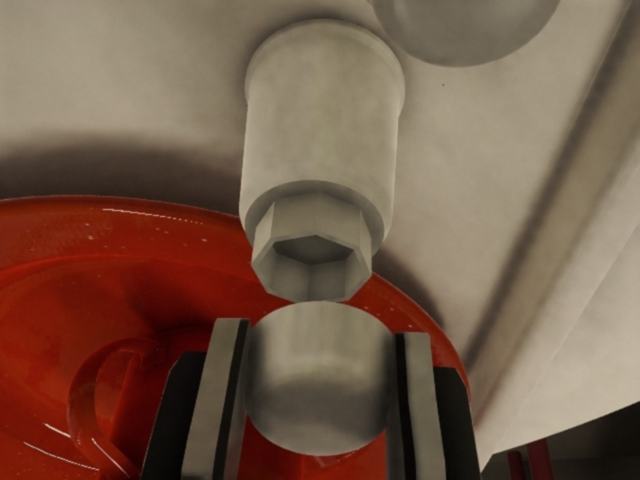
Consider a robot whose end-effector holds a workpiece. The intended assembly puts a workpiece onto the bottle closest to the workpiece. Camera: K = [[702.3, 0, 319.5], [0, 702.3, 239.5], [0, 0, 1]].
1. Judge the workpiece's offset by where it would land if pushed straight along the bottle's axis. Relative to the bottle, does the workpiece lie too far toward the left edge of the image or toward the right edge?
It lies too far toward the right edge.
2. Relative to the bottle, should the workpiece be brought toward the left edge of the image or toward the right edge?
It should be brought toward the left edge.
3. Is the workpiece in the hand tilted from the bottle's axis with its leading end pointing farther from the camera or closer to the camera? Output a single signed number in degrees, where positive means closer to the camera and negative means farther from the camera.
-9
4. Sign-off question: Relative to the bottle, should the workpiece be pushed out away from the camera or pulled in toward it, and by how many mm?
In toward the camera, 6.3 mm
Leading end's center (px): (321,356)
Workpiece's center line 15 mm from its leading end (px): (318,416)
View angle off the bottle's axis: 51 degrees
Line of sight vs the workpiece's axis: 49 degrees
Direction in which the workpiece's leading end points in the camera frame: [0.04, -0.63, 0.77]
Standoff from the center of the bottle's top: 17.8 mm
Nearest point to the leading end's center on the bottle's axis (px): (306,338)
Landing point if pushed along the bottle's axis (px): (325,289)
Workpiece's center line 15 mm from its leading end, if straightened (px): (317,422)
